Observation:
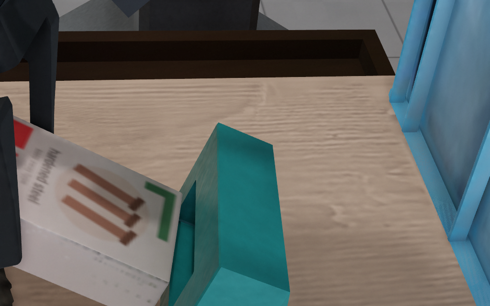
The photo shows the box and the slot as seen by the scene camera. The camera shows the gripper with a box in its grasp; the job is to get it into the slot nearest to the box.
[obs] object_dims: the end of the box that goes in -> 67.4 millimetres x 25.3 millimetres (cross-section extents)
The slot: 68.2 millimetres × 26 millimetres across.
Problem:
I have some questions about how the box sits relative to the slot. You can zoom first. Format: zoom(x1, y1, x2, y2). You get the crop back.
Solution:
zoom(0, 26, 280, 306)
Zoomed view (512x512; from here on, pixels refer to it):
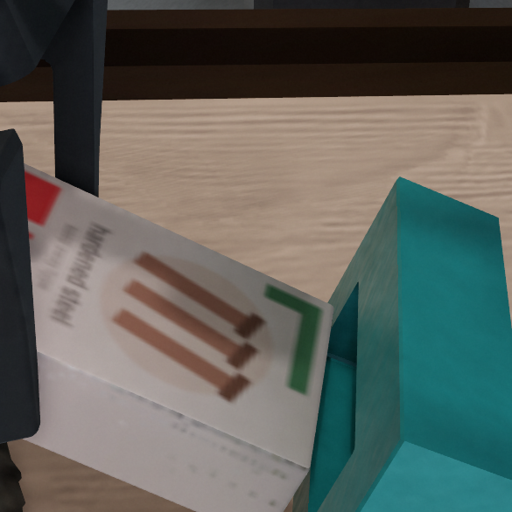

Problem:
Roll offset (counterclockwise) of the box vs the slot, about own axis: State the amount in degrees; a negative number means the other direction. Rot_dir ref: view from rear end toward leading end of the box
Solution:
-0.3

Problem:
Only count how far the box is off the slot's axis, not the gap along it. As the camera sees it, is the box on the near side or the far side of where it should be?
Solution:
the far side

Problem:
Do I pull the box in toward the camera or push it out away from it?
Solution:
Pull it in toward the camera, 5.3 mm.

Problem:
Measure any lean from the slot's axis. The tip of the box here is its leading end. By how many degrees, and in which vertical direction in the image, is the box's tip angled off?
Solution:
2.8° down

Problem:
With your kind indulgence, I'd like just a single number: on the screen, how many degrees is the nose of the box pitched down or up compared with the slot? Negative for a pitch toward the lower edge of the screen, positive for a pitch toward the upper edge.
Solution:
-2.8°

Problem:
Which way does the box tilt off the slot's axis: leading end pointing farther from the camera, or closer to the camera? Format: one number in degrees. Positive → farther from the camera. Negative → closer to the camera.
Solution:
-2.1

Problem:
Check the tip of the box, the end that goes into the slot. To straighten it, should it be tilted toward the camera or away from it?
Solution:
Away from it

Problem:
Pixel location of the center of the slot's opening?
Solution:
(334, 396)

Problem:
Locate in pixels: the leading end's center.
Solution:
(302, 416)

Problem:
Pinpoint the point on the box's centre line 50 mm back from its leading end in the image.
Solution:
(114, 337)

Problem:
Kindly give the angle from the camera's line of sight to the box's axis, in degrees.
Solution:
79.1 degrees

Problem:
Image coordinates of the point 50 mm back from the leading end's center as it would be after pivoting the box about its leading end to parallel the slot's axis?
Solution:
(110, 346)

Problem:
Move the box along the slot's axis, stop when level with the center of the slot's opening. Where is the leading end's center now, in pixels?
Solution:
(319, 422)
